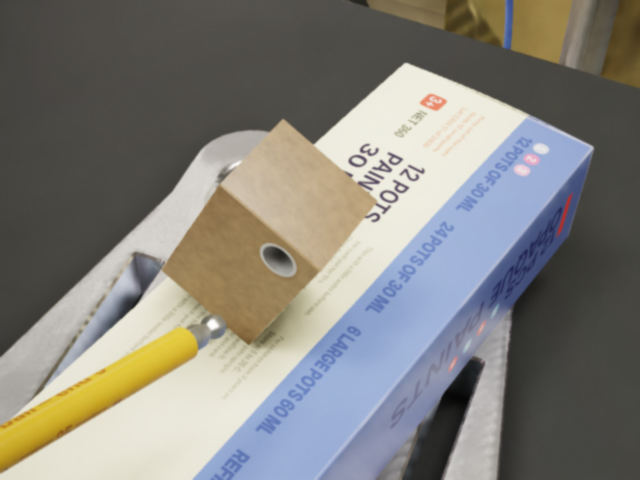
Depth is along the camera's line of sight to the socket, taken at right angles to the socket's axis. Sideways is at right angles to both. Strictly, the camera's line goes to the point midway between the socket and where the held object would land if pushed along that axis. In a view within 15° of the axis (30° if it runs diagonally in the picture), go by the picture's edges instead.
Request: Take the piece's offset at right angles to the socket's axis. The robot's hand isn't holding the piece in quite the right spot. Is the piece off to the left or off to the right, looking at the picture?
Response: It's off to the left.

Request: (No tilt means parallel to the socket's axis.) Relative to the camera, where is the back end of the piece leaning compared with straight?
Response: Toward the camera

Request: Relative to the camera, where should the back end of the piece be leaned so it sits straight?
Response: Away from the camera

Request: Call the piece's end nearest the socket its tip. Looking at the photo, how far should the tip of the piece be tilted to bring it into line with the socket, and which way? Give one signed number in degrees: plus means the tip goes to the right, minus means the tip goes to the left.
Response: -14.0°

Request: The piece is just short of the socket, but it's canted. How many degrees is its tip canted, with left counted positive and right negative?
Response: -14.0°
